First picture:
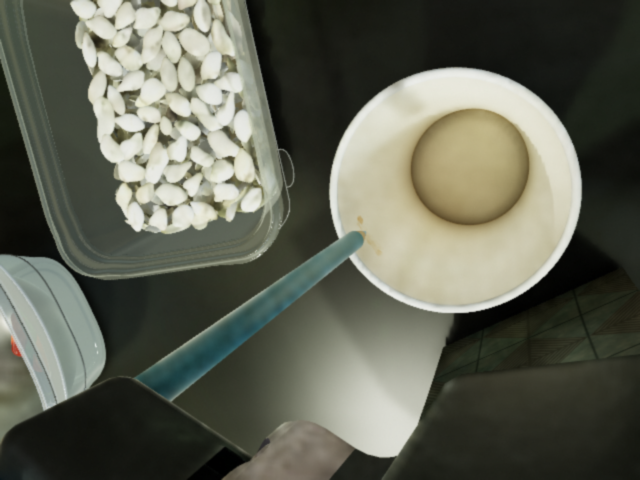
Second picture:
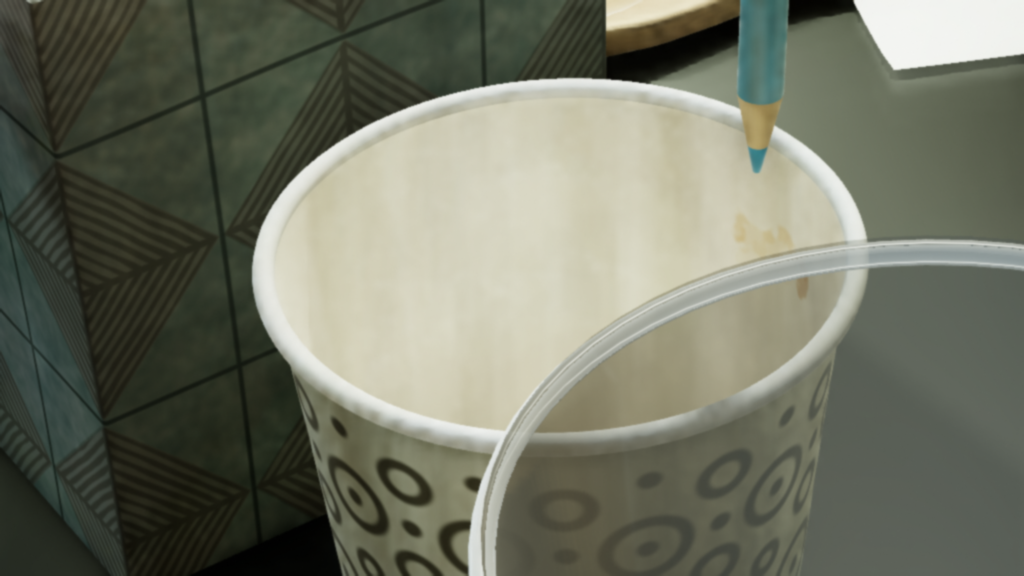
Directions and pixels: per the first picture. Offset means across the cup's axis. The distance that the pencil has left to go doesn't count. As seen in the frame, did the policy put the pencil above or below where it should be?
Below
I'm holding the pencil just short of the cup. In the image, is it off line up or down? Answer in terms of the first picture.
down
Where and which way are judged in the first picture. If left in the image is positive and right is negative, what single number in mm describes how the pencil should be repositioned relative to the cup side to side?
-29.8 mm
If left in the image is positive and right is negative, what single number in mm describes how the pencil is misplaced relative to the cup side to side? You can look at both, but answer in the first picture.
+29.8 mm
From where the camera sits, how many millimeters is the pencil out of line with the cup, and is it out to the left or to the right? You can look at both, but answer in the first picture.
29.8 mm, to the left
